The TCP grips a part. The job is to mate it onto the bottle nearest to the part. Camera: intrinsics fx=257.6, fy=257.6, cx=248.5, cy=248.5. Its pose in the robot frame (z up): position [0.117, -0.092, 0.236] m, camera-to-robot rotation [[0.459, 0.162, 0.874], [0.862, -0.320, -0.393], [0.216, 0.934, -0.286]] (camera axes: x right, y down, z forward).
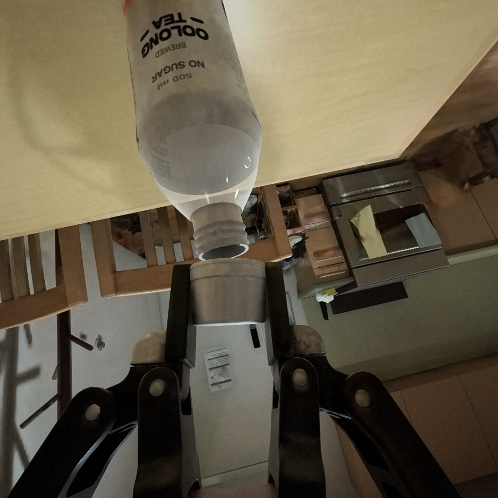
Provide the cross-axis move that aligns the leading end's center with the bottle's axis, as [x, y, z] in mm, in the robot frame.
[12.1, -7.7, 0.0]

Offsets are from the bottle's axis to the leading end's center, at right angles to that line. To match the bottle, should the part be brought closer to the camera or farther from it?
Farther

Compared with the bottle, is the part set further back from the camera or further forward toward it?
Further forward

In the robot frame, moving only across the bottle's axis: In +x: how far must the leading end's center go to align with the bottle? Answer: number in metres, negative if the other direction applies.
0.0121

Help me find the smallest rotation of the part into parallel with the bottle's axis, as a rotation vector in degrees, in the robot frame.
[-8, 5, 0]

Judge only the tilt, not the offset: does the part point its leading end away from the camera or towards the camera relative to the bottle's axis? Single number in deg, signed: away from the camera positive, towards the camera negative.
0
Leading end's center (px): (228, 267)
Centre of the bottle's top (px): (224, 253)
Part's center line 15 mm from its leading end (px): (229, 303)
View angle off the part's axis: 76 degrees
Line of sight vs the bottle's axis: 73 degrees
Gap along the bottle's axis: 0.0111 m
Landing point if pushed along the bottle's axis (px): (223, 243)
